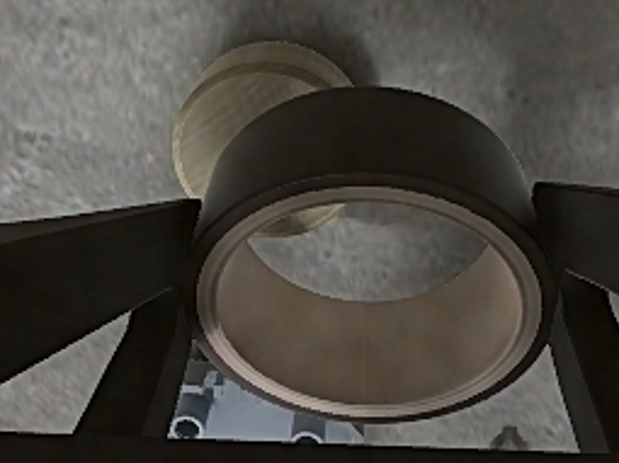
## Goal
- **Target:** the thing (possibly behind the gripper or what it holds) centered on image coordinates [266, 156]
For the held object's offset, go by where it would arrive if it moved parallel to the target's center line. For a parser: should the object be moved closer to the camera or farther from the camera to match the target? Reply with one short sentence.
It should be moved closer to the camera.
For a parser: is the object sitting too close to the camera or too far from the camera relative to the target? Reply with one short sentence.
It is too far from the camera.
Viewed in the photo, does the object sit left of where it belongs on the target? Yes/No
No
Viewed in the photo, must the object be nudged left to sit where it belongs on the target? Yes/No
Yes
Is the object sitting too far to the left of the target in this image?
No
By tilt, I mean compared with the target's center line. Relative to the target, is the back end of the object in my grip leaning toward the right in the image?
Yes
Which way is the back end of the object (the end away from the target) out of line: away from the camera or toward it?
Away from the camera
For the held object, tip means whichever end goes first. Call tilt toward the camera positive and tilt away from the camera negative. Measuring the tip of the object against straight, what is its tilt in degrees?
+13°
